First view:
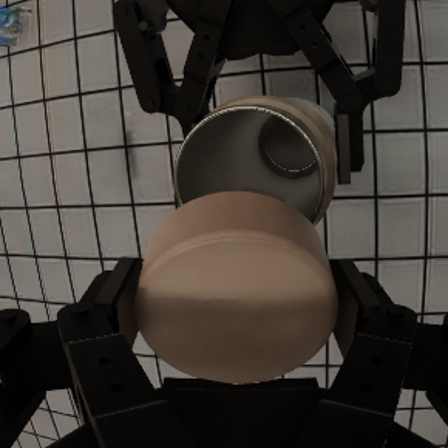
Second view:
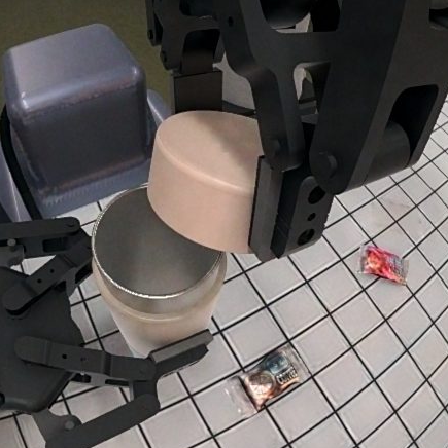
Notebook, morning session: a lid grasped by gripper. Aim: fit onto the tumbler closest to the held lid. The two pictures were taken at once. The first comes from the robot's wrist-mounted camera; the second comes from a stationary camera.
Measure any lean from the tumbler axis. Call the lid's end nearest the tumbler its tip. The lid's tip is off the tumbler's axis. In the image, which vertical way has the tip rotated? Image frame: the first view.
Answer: Up
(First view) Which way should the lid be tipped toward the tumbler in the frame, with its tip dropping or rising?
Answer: dropping
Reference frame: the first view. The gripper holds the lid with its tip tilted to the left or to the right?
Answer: The tip is tilted to the left.
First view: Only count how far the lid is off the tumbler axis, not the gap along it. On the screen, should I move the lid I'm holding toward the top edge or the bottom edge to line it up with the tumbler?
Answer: top
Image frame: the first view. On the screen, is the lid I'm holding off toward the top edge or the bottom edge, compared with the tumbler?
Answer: bottom
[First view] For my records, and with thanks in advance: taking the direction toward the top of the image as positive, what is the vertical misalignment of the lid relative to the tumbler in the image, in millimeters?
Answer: -29.3 mm
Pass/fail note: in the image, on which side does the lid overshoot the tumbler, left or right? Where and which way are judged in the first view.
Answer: Left
